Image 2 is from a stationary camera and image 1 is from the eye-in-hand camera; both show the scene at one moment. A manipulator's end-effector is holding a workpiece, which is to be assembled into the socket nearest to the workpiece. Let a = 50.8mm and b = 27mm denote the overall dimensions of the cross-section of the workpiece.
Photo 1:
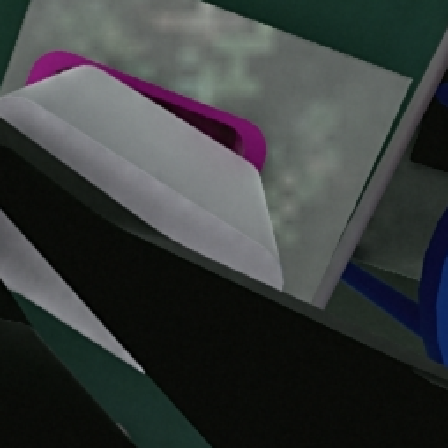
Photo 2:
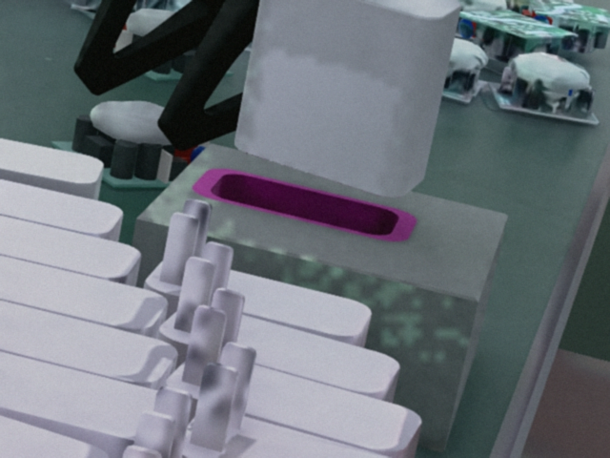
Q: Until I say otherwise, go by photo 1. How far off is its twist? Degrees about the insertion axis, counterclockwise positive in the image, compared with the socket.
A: -11
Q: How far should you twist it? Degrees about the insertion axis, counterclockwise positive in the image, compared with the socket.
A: +11
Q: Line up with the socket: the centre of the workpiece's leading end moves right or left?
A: left
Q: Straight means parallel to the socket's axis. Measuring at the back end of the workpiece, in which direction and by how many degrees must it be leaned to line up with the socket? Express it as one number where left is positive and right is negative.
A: -2°
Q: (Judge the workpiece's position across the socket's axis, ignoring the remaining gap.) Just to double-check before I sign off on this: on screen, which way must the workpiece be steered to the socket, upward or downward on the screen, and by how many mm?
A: Upward, 1.8 mm
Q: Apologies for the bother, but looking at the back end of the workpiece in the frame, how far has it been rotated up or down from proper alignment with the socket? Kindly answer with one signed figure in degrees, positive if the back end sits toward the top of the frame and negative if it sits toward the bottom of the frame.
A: -5°
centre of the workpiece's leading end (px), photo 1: (142, 164)
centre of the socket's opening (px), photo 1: (132, 148)
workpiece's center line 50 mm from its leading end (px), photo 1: (101, 246)
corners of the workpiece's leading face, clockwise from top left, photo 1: (76, 53), (273, 176), (205, 271), (19, 153)
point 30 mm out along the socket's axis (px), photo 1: (116, 168)
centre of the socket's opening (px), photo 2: (305, 203)
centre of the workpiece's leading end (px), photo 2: (329, 161)
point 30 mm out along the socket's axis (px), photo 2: (326, 100)
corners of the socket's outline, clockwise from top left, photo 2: (227, 170), (402, 212), (388, 238), (205, 194)
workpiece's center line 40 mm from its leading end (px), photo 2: (356, 24)
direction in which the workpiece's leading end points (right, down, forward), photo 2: [-0.18, 0.91, 0.38]
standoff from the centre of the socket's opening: 13.6 mm
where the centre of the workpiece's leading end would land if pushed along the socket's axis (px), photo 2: (319, 207)
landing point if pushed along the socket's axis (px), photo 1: (147, 155)
